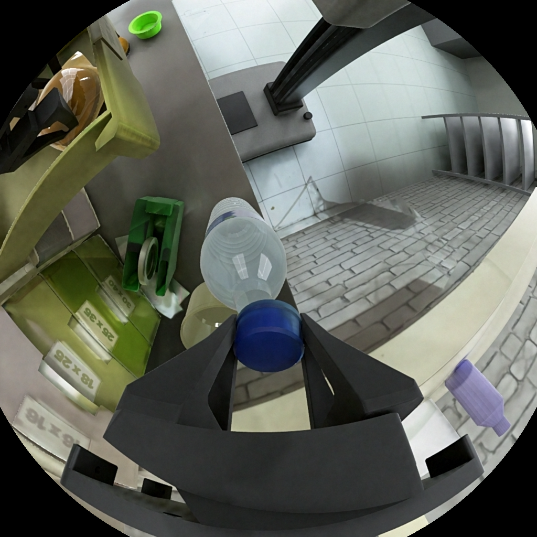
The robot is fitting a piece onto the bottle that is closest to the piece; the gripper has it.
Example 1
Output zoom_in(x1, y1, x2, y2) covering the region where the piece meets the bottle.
zoom_in(160, 220, 310, 370)
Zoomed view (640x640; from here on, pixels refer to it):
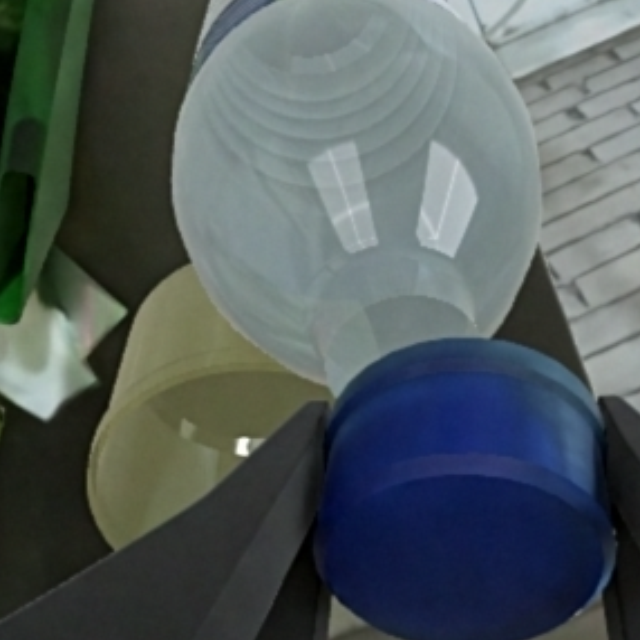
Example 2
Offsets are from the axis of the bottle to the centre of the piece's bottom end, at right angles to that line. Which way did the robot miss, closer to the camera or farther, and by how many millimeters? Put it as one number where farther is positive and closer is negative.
-8.9 mm
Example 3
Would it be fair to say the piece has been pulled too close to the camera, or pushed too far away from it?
pulled
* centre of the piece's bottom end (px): (465,451)
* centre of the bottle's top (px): (405,364)
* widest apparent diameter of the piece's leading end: 279 px
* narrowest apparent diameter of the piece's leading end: 205 px
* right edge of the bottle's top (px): (483,341)
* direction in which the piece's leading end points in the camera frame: [0.01, -0.45, 0.89]
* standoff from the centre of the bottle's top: 33.4 mm
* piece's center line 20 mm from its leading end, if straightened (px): (504,566)
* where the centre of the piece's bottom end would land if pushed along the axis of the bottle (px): (420,312)
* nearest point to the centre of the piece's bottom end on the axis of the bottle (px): (446,507)
